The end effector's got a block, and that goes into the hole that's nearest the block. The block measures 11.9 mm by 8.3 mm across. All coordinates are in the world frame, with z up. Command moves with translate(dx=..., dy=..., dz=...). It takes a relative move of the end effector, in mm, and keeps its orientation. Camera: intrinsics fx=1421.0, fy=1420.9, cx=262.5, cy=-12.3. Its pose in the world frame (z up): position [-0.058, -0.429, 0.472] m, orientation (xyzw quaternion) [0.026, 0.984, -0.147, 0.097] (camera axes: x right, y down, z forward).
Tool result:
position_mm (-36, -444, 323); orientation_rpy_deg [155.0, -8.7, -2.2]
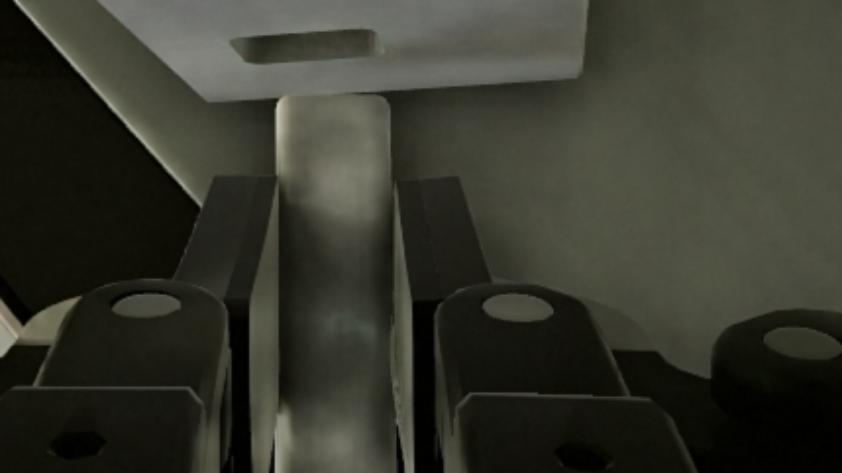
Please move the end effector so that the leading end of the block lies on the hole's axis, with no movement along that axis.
translate(dx=2, dy=0, dz=4)

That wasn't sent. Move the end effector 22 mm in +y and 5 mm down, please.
translate(dx=0, dy=22, dz=-5)
